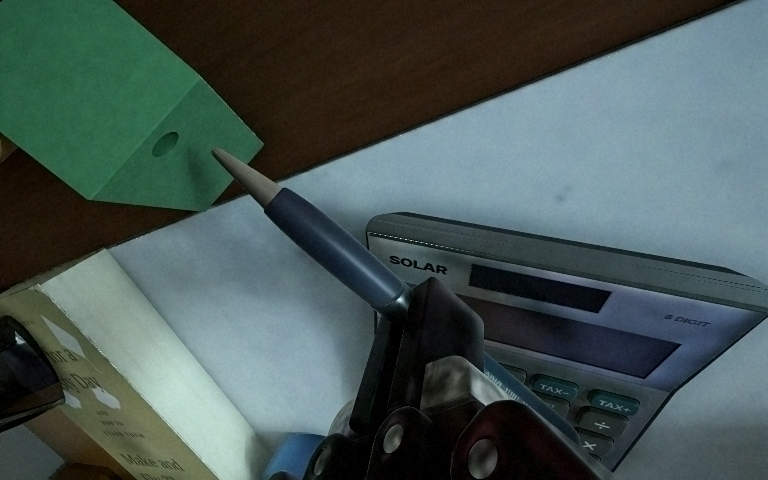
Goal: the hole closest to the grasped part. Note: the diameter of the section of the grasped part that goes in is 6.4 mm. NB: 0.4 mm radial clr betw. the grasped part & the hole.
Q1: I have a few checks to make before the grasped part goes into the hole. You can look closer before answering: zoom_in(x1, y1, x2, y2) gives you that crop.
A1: zoom_in(110, 20, 360, 270)
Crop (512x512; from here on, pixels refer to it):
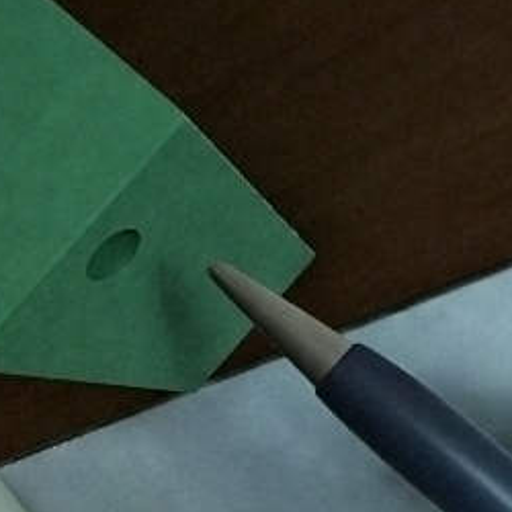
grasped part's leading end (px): (210, 263)
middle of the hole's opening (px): (113, 255)
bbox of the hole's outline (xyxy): [85, 228, 140, 281]
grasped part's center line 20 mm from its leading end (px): (357, 387)
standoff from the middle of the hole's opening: 9 mm
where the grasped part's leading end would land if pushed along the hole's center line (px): (143, 208)
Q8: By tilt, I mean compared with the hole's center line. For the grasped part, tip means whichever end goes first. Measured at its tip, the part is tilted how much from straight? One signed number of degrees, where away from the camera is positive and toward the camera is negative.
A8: -10°
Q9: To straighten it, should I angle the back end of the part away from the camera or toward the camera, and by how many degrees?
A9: Toward the camera, 10 degrees
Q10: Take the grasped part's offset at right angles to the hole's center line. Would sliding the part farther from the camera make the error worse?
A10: No
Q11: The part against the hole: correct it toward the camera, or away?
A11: away
